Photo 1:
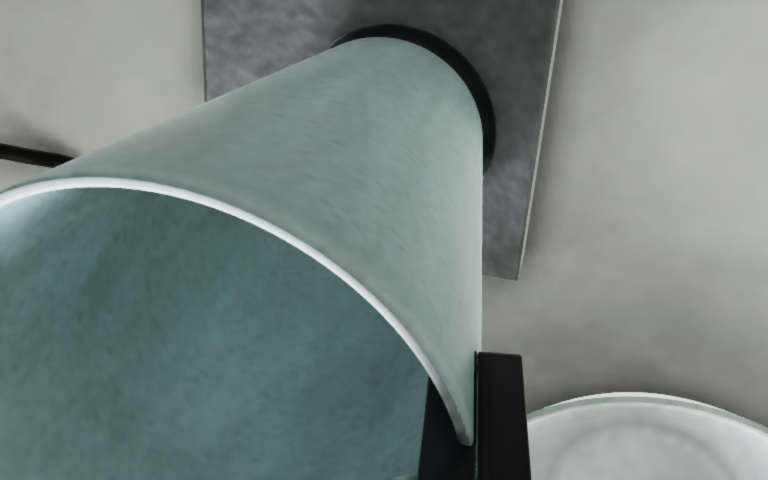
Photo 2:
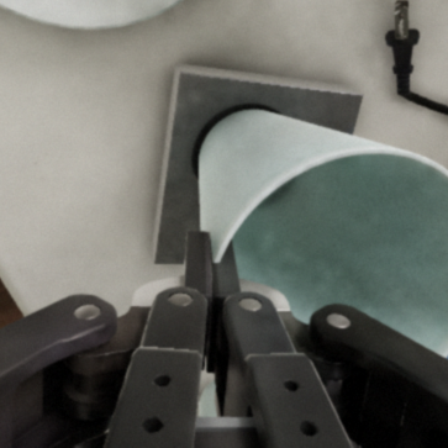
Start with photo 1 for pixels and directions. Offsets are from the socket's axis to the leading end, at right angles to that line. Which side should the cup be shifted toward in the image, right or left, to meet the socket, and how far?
Right, 1 mm
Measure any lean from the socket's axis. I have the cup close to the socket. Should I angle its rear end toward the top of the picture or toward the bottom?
Top
